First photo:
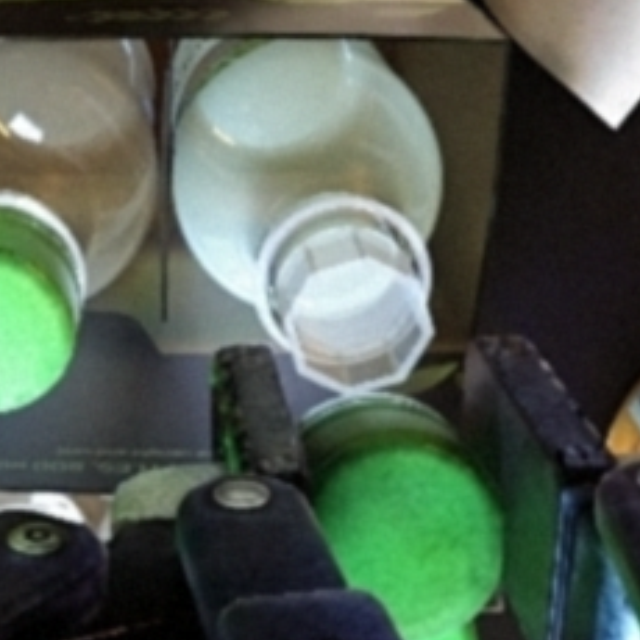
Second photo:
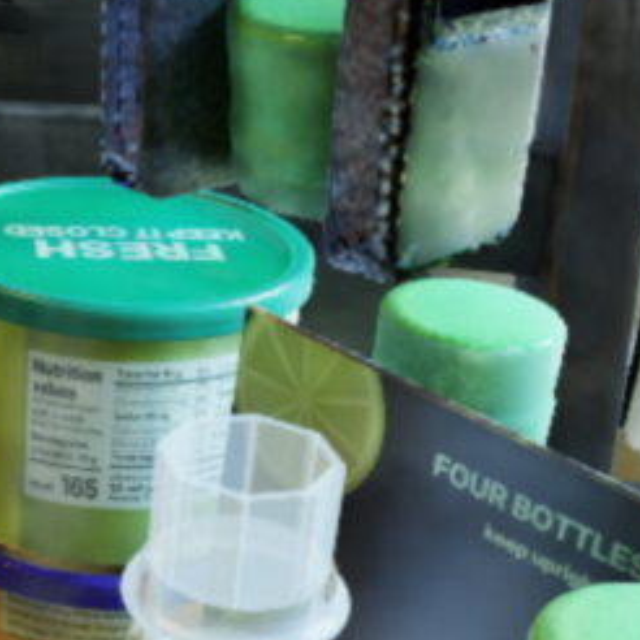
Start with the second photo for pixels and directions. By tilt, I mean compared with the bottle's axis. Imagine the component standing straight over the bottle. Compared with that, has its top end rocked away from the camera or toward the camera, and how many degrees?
Toward the camera, 9 degrees.

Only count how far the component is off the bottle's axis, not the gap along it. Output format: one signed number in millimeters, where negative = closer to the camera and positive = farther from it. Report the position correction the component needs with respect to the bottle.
-5

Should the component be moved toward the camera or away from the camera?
toward the camera

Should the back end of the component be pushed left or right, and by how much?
Right, 9°

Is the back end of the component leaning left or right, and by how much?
Left, 9°

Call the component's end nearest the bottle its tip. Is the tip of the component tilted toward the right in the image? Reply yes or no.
yes

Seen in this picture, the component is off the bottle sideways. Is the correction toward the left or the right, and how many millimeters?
Toward the left, 8 mm

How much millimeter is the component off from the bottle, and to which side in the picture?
8 mm to the right

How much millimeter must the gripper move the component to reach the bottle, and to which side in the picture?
8 mm to the left
